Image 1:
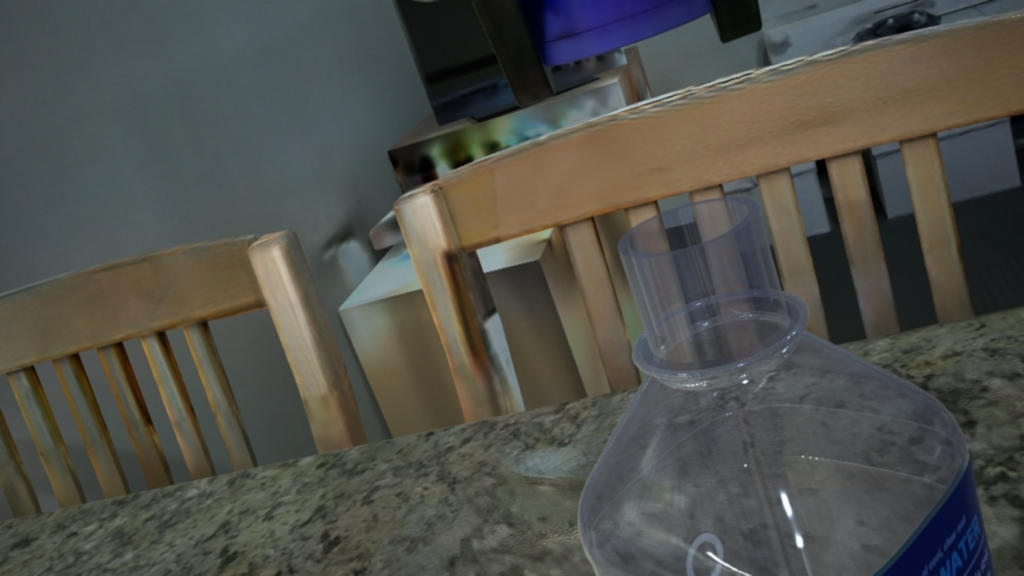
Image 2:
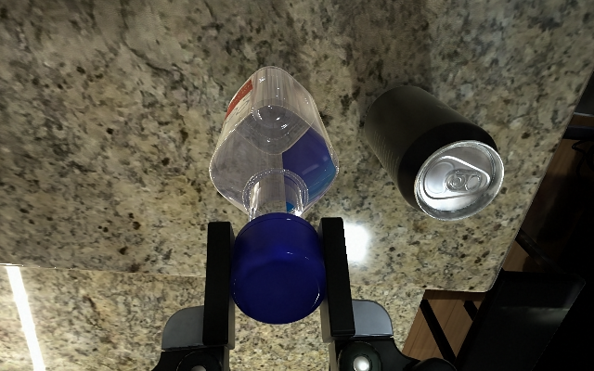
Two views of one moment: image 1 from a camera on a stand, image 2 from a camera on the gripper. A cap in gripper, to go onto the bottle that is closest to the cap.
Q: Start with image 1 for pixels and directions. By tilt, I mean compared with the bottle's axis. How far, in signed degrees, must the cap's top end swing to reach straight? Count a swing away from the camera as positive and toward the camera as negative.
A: -2.3°

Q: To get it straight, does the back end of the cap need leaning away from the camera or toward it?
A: Toward the camera

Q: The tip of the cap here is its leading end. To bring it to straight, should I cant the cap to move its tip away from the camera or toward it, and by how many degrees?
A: Tip away from the camera, 2.3°

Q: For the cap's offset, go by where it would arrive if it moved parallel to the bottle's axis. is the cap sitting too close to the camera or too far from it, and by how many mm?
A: too far from the camera, 9.4 mm

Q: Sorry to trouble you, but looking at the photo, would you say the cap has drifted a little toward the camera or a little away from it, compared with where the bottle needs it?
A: away
